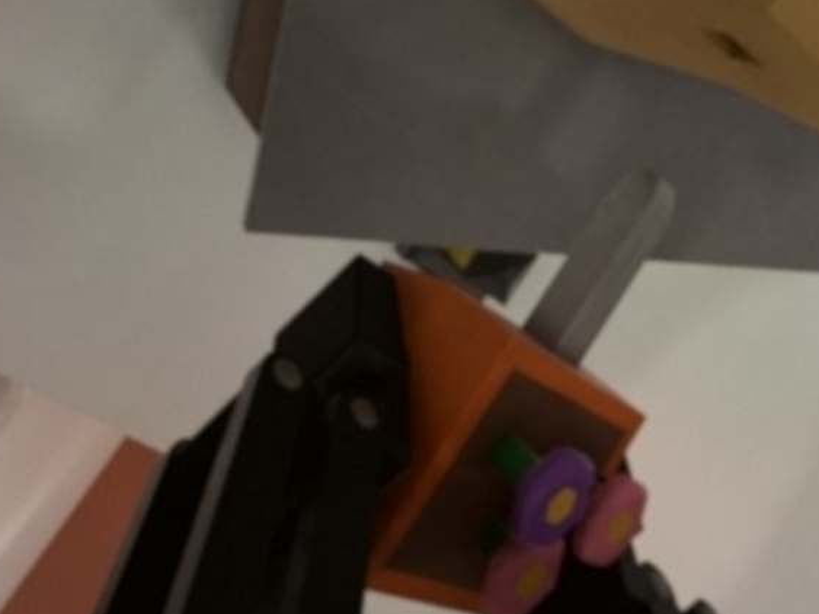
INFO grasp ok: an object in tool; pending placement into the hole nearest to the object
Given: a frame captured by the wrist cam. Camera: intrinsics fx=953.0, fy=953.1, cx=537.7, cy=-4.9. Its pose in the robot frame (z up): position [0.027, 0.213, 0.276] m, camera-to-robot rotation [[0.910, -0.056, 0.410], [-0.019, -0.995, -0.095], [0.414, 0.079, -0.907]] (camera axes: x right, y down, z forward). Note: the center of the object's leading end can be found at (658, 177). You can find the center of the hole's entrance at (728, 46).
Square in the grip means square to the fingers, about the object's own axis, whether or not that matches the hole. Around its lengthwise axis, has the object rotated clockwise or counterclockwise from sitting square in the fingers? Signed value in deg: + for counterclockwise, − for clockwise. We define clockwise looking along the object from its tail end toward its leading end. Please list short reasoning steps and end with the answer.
Across its leading end, its midline runs from (645, 170) to (672, 185)
Square in the fingers, that would run from (648, 173) to (668, 182)
So it's rolled about 20° clockwise
Answer: -20
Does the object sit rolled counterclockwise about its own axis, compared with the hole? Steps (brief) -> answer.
Across its leading end, its midline runs from (645, 170) to (672, 185)
Matched to the hole, that would run from (648, 173) to (668, 182)
So it's rolled about 19° clockwise
Answer: No
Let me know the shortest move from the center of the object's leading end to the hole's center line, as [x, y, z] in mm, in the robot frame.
[-1.2, 1.0, -1.1]
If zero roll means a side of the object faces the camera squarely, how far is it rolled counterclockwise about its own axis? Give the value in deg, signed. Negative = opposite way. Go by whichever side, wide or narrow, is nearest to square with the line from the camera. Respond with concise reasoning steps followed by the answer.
Across its leading end, its midline runs from (645, 170) to (672, 185)
Square to the camera, that would run from (643, 167) to (674, 188)
So it's rolled about 36° counterclockwise
Answer: +36
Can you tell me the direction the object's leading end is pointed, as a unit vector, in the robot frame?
[0.65, 0.76, -0.03]
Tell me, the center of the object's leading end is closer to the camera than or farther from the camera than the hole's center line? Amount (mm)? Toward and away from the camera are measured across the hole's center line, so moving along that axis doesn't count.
Closer, 0.1 mm
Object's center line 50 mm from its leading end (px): (453, 495)
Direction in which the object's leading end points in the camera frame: [0.57, -0.79, 0.22]
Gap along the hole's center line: 22.0 mm
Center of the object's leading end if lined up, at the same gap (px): (647, 170)
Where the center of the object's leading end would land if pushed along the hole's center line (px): (740, 53)
